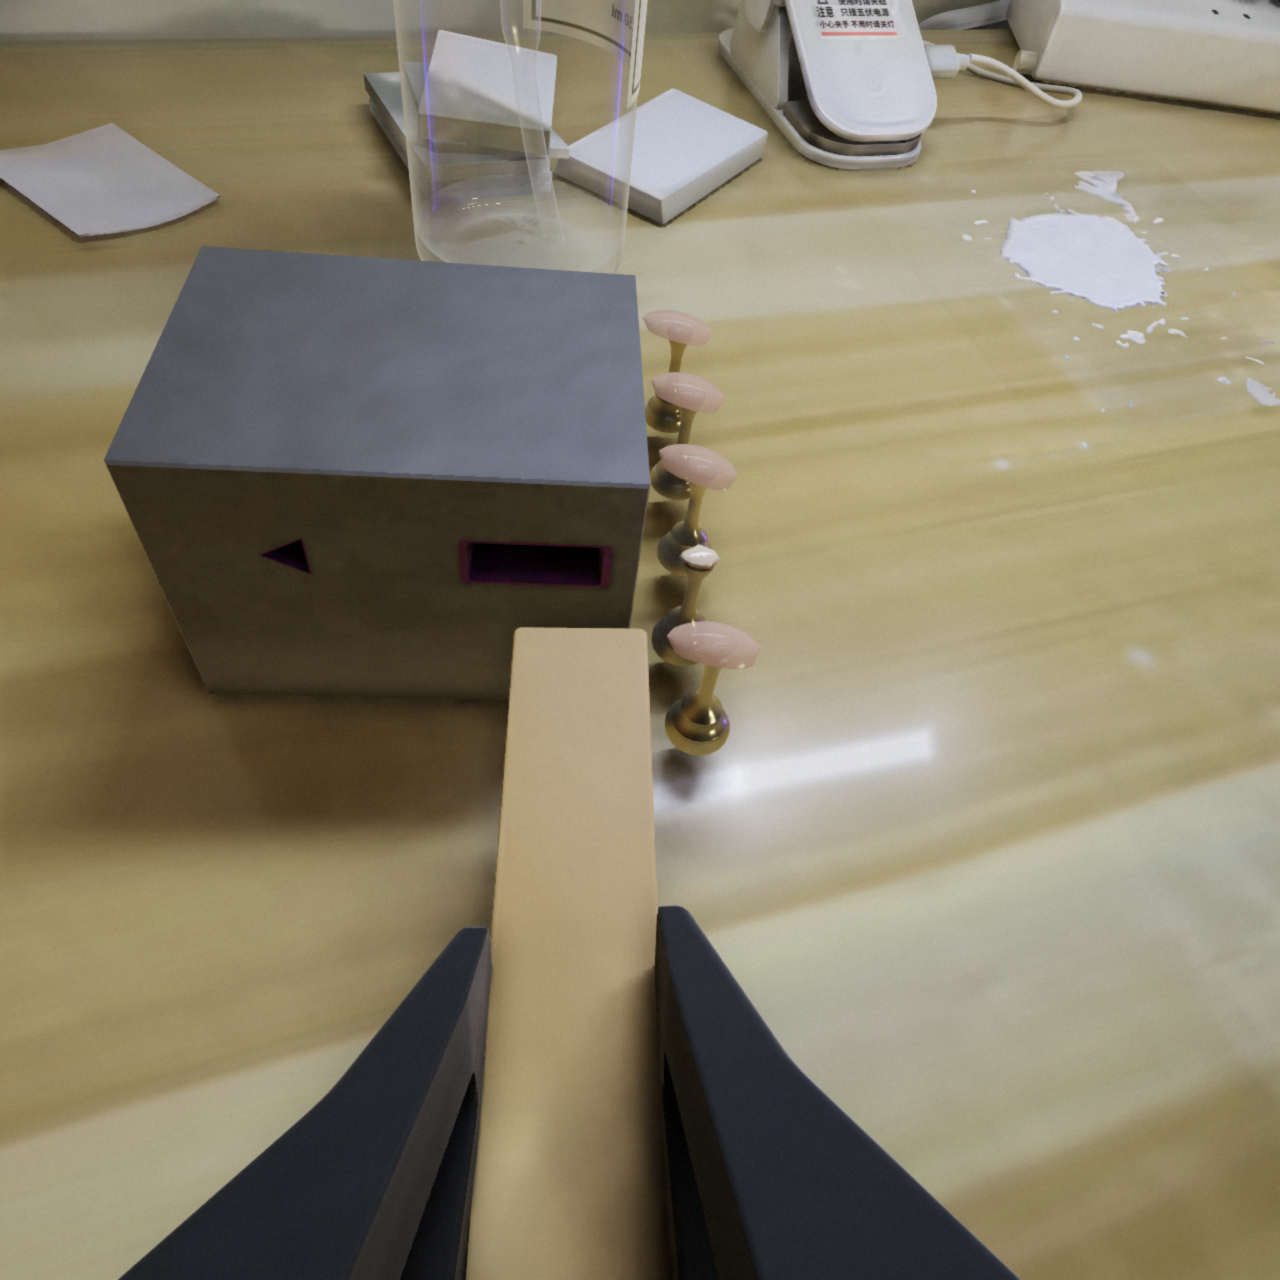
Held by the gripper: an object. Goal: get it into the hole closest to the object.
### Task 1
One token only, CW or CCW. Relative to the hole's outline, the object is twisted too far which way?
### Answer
CCW
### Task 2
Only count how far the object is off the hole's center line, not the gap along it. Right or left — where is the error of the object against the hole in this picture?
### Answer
Right
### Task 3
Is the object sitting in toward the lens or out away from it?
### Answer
out
